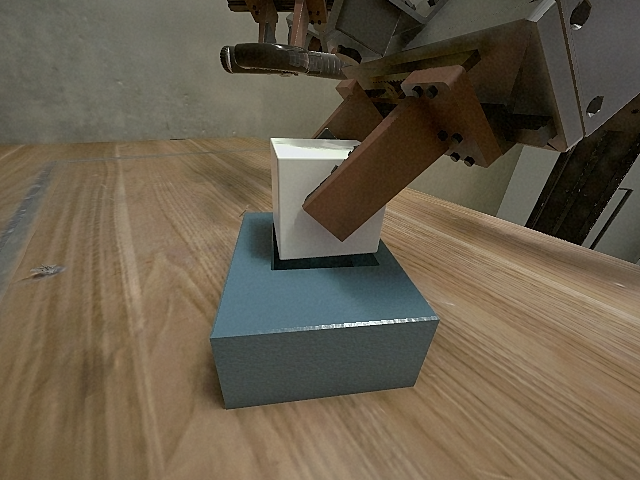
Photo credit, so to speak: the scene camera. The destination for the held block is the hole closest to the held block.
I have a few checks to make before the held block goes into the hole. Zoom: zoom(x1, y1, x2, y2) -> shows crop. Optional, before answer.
zoom(240, 80, 450, 290)
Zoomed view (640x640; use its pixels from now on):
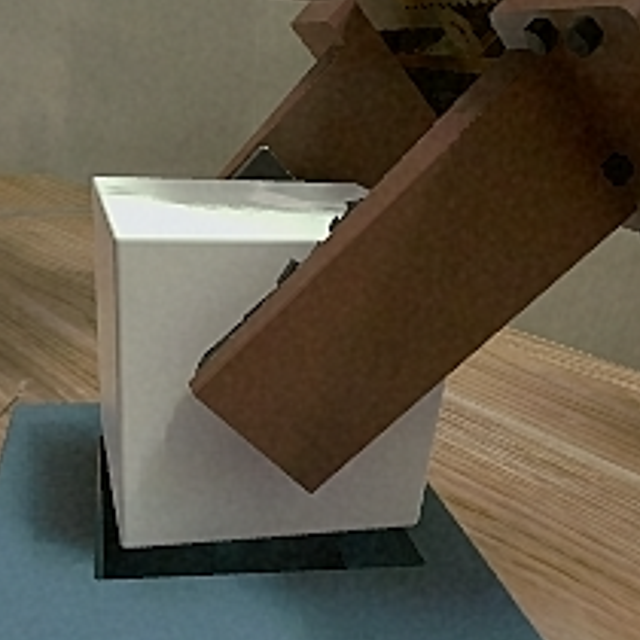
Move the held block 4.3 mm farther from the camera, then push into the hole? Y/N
No. That move goes the wrong way. Turn the held block 4.5 degrees clockwise, as seen from its top. Shift the held block 4.3 mm closer to the camera. Then slide it straight in.
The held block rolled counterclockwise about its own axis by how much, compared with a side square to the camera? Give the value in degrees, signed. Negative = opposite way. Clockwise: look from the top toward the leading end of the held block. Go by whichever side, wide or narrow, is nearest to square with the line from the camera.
14.7
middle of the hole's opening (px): (242, 492)
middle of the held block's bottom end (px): (243, 468)
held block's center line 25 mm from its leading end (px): (251, 350)
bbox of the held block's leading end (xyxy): [100, 410, 418, 550]
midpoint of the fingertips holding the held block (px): (213, 362)
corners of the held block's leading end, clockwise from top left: (100, 420), (329, 410), (418, 526), (121, 550)
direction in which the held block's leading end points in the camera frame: [-0.06, 0.87, 0.49]
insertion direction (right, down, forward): [-0.05, 0.87, 0.49]
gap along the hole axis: 3.3 mm
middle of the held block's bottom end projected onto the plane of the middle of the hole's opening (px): (242, 482)
